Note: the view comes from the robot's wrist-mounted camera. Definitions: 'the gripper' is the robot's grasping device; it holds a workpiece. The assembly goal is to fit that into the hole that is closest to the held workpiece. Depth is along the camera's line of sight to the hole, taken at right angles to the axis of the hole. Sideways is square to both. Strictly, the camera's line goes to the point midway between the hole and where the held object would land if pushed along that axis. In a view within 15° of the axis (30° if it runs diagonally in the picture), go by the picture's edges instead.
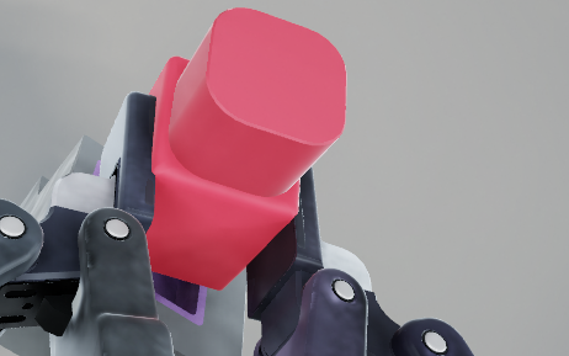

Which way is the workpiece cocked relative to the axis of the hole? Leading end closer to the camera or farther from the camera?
Farther
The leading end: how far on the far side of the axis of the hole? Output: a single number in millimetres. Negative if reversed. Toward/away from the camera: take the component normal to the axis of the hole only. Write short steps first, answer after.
Leading end at (168, 217), hole at (147, 238)
Gap along the axis ≈ 8.3 mm
Pushed straight in, it lands at (149, 238)
Its miss has a component of 1.6 px farther from the camera
Scale that way ≈ 2.27 px/mm
Offset = 1.6 / 2.27 = 0.7 mm
Answer: +0.7
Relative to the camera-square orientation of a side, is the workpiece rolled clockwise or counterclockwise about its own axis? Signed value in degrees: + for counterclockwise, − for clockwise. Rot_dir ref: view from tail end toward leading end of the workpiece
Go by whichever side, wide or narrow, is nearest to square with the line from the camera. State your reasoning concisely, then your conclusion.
Across its leading end, its midline runs from (107, 198) to (228, 235)
Square to the camera, that would run from (117, 178) to (221, 257)
So it's rolled about 25° counterclockwise
Answer: +25
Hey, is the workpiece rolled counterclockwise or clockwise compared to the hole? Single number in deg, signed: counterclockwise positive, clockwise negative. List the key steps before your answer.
Across its leading end, its midline runs from (107, 198) to (228, 235)
Matched to the hole, that would run from (110, 189) to (227, 245)
So it's rolled about 10° counterclockwise
Answer: +10
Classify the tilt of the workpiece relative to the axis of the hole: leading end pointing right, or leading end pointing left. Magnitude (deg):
3° right
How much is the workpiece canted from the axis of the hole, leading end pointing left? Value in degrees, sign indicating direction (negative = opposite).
-3
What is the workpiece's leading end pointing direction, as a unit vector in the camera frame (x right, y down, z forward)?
[-0.29, 0.44, 0.85]
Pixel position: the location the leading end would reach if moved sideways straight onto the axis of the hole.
(167, 217)
